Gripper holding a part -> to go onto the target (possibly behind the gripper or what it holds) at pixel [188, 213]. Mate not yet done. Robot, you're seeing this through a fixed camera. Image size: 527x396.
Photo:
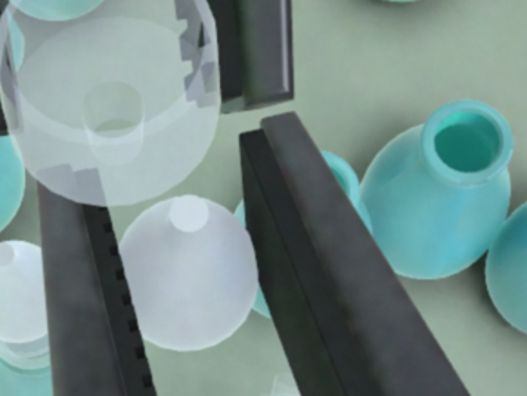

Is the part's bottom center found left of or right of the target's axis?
left
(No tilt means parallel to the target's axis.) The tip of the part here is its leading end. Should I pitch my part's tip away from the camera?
Yes.
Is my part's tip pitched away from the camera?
No.
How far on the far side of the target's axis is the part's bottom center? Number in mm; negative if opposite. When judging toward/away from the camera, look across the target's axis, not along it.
-0.4
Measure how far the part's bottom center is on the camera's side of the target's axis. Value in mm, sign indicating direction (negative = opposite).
0.4
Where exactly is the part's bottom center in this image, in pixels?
(116, 142)
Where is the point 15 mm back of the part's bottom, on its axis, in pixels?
(106, 55)
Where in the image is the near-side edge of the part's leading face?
(116, 166)
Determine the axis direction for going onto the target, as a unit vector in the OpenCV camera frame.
[0.06, 0.18, 0.98]
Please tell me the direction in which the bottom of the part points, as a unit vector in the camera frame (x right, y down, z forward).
[0.07, 0.26, 0.96]
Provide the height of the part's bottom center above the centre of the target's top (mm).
20.9 mm
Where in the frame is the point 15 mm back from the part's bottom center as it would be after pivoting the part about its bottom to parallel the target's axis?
(109, 67)
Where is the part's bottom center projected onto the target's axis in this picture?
(192, 134)
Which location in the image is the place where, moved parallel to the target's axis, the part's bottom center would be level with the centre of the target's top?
(124, 219)
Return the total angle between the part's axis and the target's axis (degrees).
5 degrees
